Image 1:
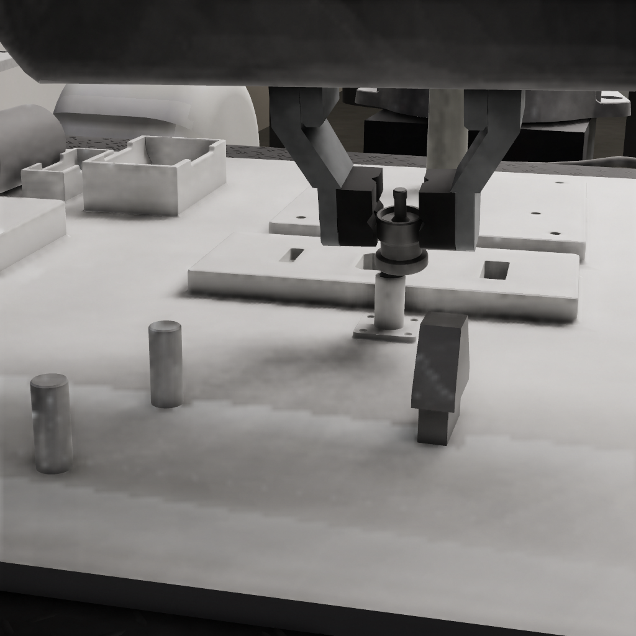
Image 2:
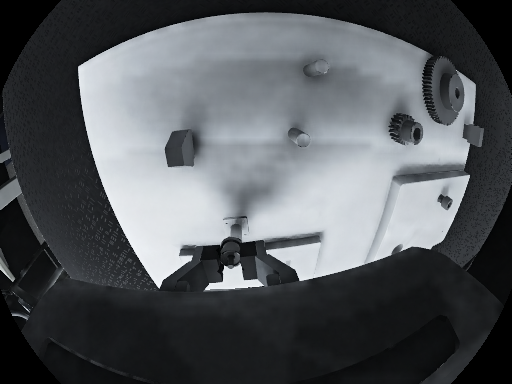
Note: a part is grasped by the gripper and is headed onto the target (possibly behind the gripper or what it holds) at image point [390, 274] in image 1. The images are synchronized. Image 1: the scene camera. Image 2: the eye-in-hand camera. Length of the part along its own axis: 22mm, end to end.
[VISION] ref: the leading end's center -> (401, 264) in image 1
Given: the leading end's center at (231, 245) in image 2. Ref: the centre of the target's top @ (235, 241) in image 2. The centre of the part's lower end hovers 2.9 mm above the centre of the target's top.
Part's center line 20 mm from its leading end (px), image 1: (400, 196)
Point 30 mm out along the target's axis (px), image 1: (394, 166)
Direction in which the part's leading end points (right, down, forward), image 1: [0.05, 0.88, 0.48]
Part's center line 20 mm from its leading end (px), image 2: (230, 264)
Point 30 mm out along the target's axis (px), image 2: (235, 278)
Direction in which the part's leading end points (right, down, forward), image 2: [-0.08, -0.29, 0.95]
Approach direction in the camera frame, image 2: [-0.07, -0.47, 0.88]
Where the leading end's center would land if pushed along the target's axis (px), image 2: (231, 242)
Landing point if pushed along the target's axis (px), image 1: (401, 274)
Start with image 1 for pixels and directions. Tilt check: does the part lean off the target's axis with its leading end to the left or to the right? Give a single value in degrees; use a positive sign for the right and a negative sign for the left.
3
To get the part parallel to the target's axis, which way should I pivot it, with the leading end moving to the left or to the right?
Left
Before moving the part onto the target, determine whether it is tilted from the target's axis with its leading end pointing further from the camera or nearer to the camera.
Further
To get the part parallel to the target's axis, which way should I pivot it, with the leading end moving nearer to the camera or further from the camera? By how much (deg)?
Nearer, 11°
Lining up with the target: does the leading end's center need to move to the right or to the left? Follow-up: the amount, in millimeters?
Left, 2.9 mm
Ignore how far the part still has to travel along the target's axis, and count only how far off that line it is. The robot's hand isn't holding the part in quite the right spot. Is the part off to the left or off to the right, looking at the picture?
It's off to the right.
